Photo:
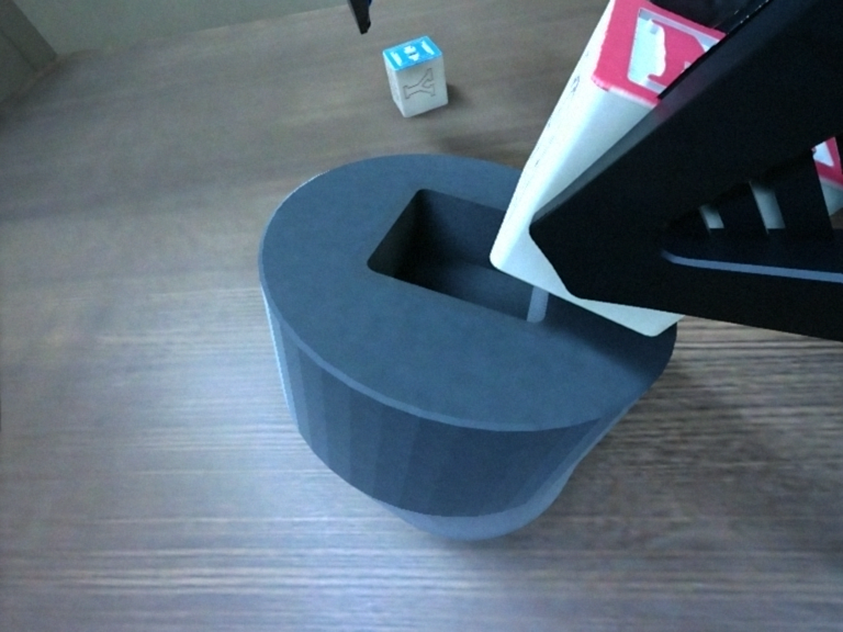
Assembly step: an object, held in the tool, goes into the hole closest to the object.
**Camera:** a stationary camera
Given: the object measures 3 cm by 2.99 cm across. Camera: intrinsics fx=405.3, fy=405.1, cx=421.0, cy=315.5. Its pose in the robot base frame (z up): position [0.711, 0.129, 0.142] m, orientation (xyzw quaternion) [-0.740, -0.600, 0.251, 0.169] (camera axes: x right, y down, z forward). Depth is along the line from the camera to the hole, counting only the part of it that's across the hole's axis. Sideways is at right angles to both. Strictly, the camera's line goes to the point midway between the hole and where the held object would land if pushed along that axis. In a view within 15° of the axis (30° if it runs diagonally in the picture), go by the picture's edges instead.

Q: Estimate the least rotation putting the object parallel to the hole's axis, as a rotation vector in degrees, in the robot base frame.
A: [3, -12, 4]

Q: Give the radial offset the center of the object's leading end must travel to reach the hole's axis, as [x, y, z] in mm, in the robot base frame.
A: [-13.9, -14.9, 3.2]

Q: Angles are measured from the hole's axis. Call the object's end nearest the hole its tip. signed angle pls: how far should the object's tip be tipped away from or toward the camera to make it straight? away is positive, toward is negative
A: -9.2°

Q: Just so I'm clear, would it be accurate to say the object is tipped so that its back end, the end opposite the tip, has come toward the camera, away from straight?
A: Yes

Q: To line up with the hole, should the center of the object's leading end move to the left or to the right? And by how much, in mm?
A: 20.2 mm left

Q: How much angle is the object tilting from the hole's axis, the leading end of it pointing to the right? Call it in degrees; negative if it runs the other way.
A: -8.8

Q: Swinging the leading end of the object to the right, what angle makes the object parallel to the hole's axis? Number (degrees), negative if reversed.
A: 8.8

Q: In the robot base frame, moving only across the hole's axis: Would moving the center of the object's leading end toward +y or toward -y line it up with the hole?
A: -y

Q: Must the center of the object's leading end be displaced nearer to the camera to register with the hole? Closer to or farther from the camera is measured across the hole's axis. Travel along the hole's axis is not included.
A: no

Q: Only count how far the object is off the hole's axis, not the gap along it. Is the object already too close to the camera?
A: Yes

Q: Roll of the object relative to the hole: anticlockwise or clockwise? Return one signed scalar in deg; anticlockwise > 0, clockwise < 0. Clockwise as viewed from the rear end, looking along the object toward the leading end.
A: -0.9
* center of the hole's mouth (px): [471, 244]
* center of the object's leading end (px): [583, 243]
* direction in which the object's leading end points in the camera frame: [-0.21, 0.52, 0.83]
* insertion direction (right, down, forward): [-0.13, 0.69, 0.72]

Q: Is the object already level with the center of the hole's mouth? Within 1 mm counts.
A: no
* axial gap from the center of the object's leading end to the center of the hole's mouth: 10.9 mm
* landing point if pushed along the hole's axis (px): [561, 287]
